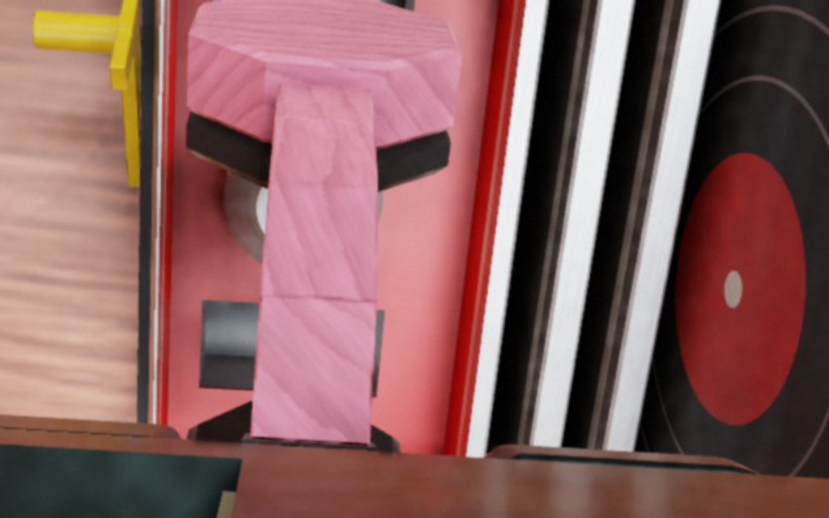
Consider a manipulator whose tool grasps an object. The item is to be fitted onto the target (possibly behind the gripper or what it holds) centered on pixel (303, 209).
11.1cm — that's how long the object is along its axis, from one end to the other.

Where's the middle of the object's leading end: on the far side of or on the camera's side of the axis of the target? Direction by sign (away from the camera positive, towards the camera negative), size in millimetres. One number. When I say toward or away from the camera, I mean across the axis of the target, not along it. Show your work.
Leading end at [306, 261], target at [303, 209]
Gap along the axis ≈ 36.7 mm
Pushed straight on, it lands at [304, 208]
Its miss has a component of 0.3 px towards the camera
Scale that way ≈ 4.12 px/mm
Offset = 0.3 / 4.12 = 0.1 mm
So: -0.1
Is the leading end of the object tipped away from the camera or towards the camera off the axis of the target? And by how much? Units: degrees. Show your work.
Leading end at [306, 261]
50 mm back along its center line: [302, 388]
If it were straight, that would be at [309, 363]
The difference has a component of 25.2 px away from the camera
At about 5.47 px/mm, that's 25.2 / 5.47 = 4.6 mm
Its tail end leans asin(4.6 / 50) = 5° that way, so its leading end points towards the camera
So: 5° towards
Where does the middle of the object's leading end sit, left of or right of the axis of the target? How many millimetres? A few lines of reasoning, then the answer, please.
Leading end at [306, 261], target at [303, 209]
Gap along the axis ≈ 36.7 mm
Pushed straight on, it lands at [304, 208]
Its miss has a component of 0.9 px right
Scale that way ≈ 4.29 px/mm
Offset = 0.9 / 4.29 = 0.2 mm
So: 0.2 mm right
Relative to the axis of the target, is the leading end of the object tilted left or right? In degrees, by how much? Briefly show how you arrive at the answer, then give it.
Leading end at [306, 261]
50 mm back along its center line: [302, 388]
If it were straight, that would be at [309, 363]
The difference has a component of 7.6 px left
At about 6.04 px/mm, that's 7.6 / 6.04 = 1.3 mm
Its tail end leans asin(1.3 / 50) = 1° that way, so its leading end points right
So: 1° right
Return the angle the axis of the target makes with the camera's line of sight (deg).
17
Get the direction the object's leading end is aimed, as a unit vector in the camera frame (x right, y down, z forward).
[-0.01, -0.46, 0.89]
